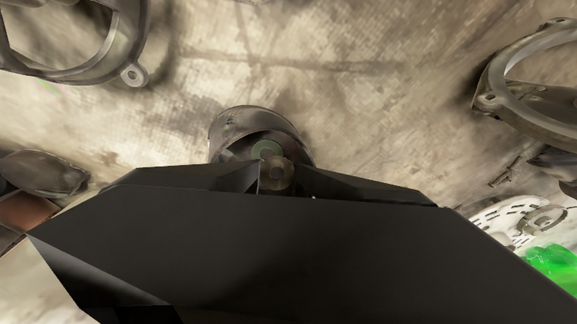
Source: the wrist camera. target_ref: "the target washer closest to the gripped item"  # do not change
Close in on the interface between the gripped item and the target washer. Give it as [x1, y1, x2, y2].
[200, 110, 300, 210]
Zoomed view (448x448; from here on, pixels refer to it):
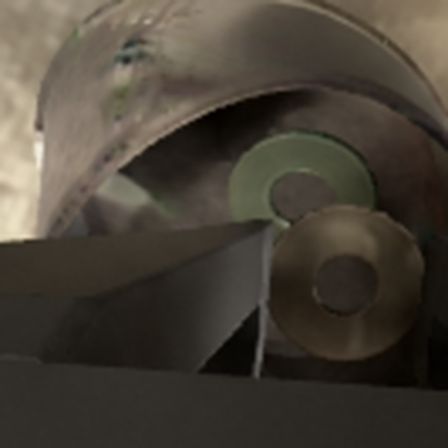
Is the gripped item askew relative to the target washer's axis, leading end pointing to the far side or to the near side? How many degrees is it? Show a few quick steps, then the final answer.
If it were straight, the gripped item would be seen about 37° from end-on
It's seen about 18° from end-on
Its tail end leans 37 - 18 = 19° to the near side, so its leading end points to the far side
Answer: Far side, 19 degrees
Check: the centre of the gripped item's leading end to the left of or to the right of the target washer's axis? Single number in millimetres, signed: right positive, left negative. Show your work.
Leading end at (345, 281), target washer at (303, 200)
Gap along the axis ≈ 26.6 mm
Pushed straight on, it lands at (344, 189)
Its miss has a component of 40.4 px right
Scale that way ≈ 5.7 px/mm
Offset = 40.4 / 5.7 = 7.1 mm
Answer: 7.1
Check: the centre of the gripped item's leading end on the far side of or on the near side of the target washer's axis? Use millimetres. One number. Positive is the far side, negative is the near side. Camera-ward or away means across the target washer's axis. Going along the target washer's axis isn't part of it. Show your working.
Leading end at (345, 281), target washer at (303, 200)
Gap along the axis ≈ 26.6 mm
Pushed straight on, it lands at (344, 189)
Its miss has a component of 12.3 px to the near side
Scale that way ≈ 4.87 px/mm
Offset = 12.3 / 4.87 = 2.5 mm
Answer: -2.5
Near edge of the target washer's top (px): (304, 132)
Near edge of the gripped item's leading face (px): (348, 203)
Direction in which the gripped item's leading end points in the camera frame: [-0.08, -0.24, 0.97]
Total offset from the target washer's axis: 7.5 mm
